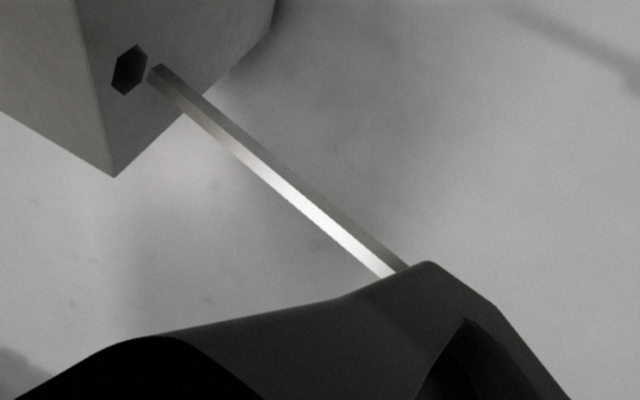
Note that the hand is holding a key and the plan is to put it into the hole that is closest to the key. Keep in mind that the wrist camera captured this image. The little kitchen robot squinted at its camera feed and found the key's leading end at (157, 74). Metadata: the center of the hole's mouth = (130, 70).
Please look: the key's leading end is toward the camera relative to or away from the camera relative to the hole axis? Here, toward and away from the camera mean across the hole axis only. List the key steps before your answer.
Leading end at (157, 74), hole at (130, 70)
Gap along the axis ≈ 6.0 mm
Pushed straight in, it lands at (130, 59)
Its miss has a component of 5.7 px toward the camera
Scale that way ≈ 3.01 px/mm
Offset = 5.7 / 3.01 = 1.9 mm
So: Toward

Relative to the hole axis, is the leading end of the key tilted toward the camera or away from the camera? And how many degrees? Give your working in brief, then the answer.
If it were straight, the key would be seen about 63° from end-on
It's seen about 53° from end-on
Its tail end leans 63 - 53 = 10° toward the camera, so its leading end points away from the camera
So: Away, 10 degrees

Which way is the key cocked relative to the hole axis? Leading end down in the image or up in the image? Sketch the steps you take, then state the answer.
Leading end at (157, 74)
50 mm back along its center line: (362, 245)
If it were straight, that would be at (386, 208)
The difference has a component of 41.8 px down in the image
At about 5.66 px/mm, that's 41.8 / 5.66 = 7.4 mm
Its tail end leans asin(7.4 / 50) = 9° that way, so its leading end points up in the image
So: Up

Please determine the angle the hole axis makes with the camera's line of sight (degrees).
60 degrees

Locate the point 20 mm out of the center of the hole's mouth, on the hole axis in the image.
(218, 122)

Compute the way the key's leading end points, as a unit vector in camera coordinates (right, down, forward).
[-0.76, -0.63, 0.18]

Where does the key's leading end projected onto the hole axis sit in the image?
(156, 86)
